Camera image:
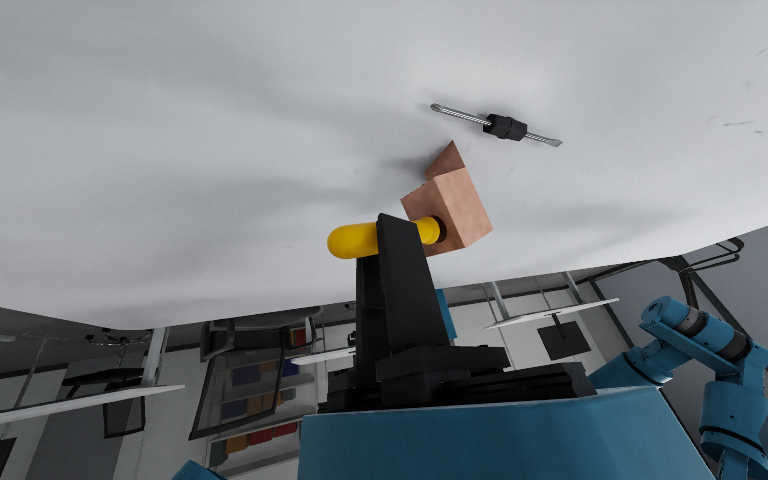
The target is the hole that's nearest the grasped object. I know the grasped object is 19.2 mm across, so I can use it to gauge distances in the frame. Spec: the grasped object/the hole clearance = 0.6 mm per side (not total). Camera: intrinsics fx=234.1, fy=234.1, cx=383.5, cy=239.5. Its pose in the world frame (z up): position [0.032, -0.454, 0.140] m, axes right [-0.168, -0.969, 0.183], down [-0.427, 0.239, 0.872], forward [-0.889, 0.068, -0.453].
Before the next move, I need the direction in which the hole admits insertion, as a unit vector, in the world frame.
[-0.47, -0.78, -0.41]
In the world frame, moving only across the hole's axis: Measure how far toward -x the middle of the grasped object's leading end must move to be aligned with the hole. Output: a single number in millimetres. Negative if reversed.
-1
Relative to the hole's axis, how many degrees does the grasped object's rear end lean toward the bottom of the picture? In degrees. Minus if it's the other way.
-12
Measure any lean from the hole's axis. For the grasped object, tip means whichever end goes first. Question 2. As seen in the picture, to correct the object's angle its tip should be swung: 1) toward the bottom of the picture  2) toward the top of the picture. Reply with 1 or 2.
2
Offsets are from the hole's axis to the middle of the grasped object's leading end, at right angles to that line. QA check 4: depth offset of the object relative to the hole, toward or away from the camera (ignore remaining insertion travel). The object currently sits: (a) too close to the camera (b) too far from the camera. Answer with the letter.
b
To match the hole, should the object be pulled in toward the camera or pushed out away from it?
Pulled in
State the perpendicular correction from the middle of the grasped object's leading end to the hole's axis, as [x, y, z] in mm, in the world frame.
[1.2, -1.4, 1.4]
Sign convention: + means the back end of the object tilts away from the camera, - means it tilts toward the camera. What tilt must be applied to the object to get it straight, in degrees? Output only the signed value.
+8
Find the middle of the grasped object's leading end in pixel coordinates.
(429, 230)
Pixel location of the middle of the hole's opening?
(434, 229)
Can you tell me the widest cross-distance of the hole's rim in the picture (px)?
29 px
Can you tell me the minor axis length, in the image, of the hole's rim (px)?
21 px
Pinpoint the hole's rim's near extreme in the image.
(444, 224)
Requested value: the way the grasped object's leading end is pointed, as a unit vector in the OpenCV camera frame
[0.76, -0.12, 0.64]
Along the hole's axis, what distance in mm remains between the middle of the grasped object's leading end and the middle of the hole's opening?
3 mm
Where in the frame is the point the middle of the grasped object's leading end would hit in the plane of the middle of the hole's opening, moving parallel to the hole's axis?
(432, 228)
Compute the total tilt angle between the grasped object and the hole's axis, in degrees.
14°
